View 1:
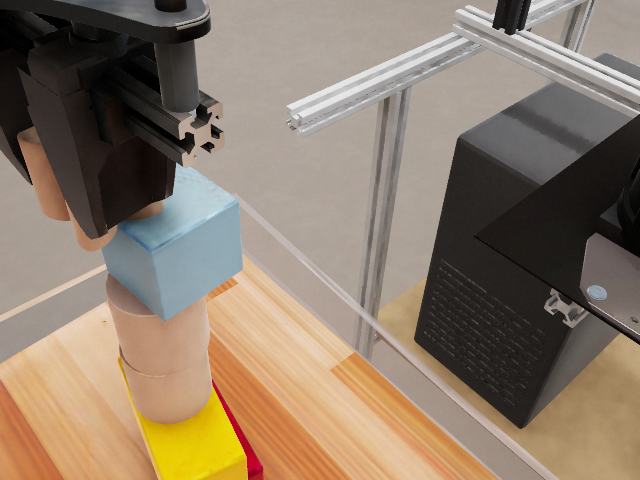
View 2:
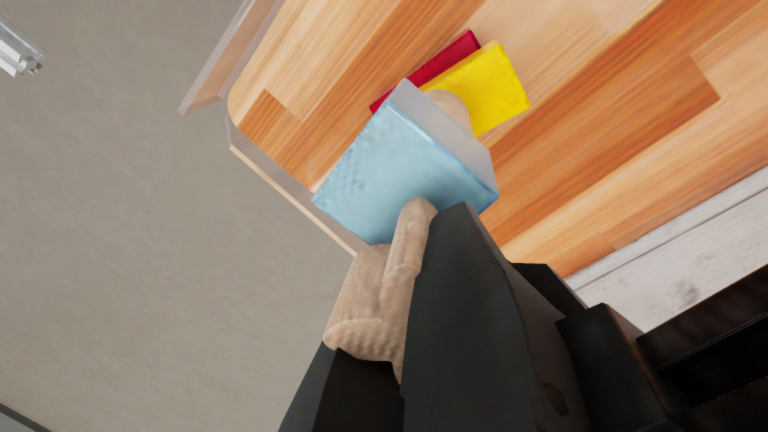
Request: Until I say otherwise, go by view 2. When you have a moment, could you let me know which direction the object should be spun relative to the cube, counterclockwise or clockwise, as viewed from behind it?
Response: Clockwise

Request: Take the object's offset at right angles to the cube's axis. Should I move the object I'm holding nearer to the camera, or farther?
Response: I should move it nearer.

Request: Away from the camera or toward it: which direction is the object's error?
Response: Away from the camera.

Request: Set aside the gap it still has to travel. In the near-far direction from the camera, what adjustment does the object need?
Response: Move it nearer the camera.

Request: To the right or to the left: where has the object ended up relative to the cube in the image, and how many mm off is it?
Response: To the right, 7.8 mm

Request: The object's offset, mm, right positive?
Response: 7.8 mm

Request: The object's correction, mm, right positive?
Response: -7.8 mm
